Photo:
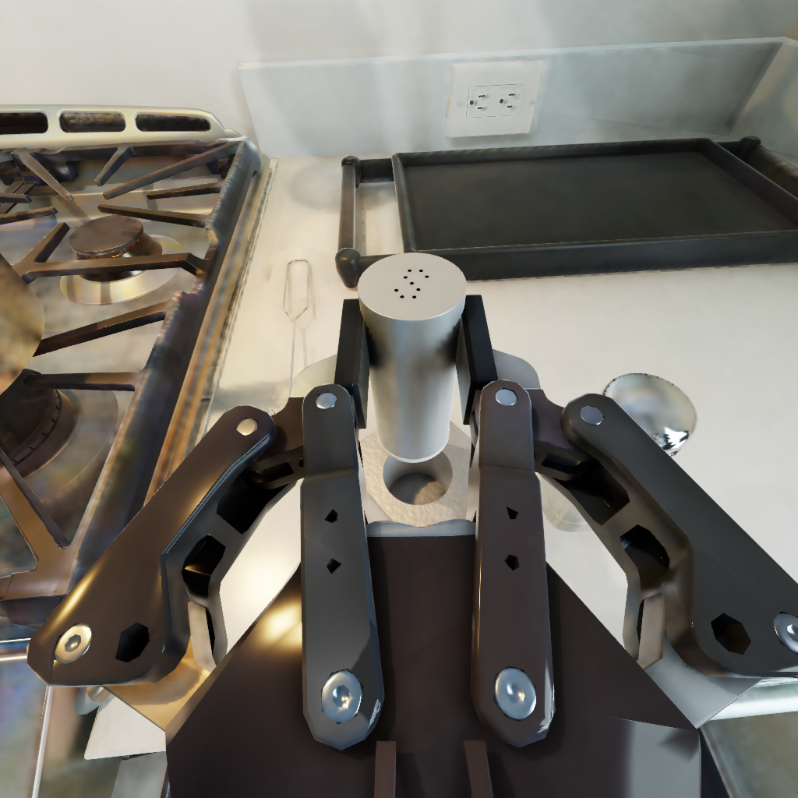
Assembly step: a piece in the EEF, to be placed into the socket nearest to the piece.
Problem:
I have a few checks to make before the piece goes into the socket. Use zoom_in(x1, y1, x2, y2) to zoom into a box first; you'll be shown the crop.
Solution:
zoom_in(280, 220, 620, 560)
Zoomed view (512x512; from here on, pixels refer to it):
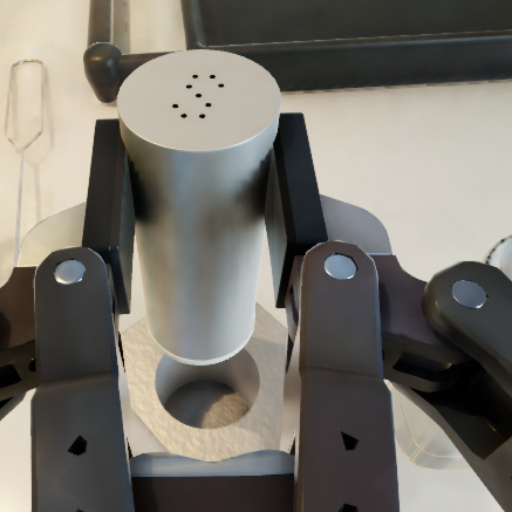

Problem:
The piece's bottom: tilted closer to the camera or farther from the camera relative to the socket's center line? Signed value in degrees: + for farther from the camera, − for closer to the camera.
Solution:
0.5

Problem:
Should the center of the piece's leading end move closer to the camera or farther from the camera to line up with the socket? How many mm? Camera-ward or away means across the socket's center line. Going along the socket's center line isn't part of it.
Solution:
4.9 mm closer

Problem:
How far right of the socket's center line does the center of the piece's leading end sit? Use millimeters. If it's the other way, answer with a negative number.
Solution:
-2.7

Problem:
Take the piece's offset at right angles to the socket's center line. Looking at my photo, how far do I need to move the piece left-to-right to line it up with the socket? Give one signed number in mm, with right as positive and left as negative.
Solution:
+2.7 mm
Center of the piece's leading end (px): [200, 317]
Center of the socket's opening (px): [207, 378]
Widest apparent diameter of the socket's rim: 105 px
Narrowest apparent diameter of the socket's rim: 95 px
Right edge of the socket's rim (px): [260, 380]
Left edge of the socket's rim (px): [154, 377]
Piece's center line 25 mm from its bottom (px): [200, 267]
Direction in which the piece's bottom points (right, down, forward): [0.03, 0.60, 0.80]
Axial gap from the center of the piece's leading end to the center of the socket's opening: 30.8 mm
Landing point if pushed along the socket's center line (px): [199, 365]
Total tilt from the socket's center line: 0.7°
